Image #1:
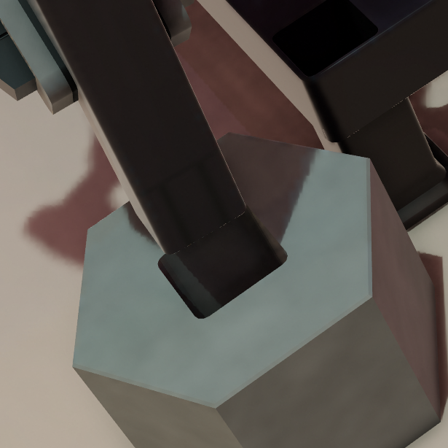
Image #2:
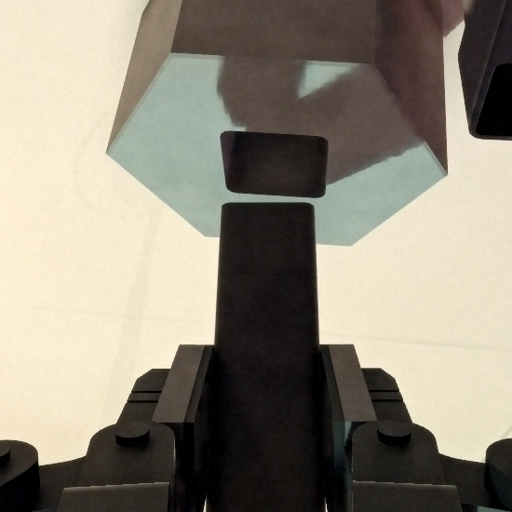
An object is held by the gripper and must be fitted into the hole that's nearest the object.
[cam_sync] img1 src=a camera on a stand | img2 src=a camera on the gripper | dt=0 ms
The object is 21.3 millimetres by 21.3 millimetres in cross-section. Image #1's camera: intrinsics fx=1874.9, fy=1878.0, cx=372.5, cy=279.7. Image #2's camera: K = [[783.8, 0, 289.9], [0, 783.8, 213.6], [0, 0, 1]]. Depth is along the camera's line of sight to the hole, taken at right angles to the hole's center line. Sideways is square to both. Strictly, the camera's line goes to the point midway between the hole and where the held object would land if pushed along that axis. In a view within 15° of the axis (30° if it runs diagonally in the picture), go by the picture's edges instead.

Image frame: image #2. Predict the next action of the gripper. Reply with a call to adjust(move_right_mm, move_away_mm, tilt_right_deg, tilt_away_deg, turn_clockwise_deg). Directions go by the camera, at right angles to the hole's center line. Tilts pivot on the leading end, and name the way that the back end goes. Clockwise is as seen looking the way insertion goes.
adjust(-0.1, -0.1, -5, 4, -1)
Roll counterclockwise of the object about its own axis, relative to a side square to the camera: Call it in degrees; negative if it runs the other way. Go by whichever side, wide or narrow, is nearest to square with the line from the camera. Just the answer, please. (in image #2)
1
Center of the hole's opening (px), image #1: (221,259)
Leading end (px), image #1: (191,210)
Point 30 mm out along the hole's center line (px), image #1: (169,177)
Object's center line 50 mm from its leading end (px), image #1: (109,41)
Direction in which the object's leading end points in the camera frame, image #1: [0.28, 0.68, 0.67]
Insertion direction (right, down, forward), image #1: [0.33, 0.61, 0.72]
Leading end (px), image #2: (268,228)
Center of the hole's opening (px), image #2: (274,166)
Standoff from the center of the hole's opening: 18.3 mm
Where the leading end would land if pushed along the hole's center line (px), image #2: (275,166)
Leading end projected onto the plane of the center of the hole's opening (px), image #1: (221,259)
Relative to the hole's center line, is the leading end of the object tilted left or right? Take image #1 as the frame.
Left
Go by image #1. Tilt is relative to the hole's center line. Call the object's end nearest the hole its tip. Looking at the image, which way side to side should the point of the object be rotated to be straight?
Right
